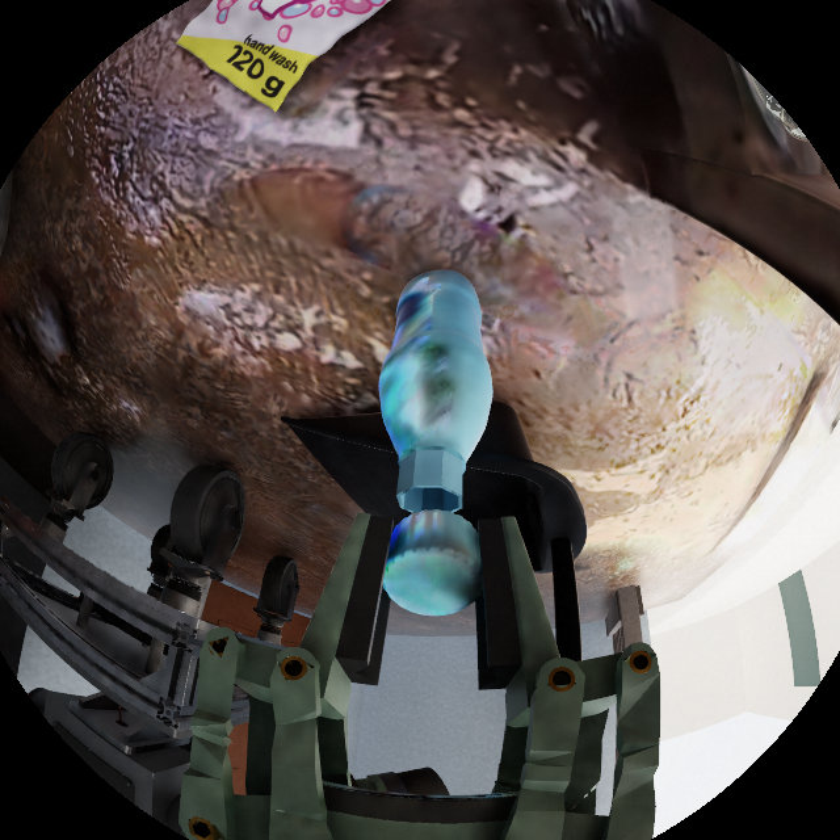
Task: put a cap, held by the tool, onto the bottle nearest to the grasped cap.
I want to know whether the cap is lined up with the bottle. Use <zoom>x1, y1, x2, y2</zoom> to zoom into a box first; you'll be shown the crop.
<zoom>340, 420, 540, 620</zoom>
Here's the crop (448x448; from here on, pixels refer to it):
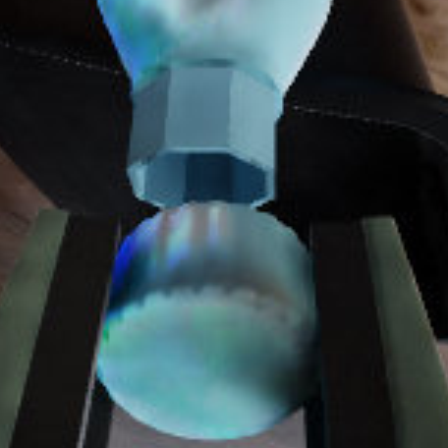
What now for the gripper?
Tilt the cap's tail end 30.6 degrees to the far side, pivoting on its leading end. Shift the cap 2.8 mm left and 3.4 mm to the far side. Then guide it straight on.
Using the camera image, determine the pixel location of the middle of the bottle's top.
(202, 184)
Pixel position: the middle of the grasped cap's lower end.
(213, 284)
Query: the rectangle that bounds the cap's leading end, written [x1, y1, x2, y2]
[110, 198, 316, 357]
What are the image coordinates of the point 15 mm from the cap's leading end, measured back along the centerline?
(209, 350)
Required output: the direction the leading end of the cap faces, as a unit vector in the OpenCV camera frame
[0.07, -0.28, 0.96]
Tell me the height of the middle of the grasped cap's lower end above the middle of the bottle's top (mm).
19.5 mm
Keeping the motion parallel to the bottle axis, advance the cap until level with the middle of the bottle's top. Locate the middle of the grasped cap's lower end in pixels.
(219, 175)
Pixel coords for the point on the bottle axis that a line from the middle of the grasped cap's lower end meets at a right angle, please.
(194, 291)
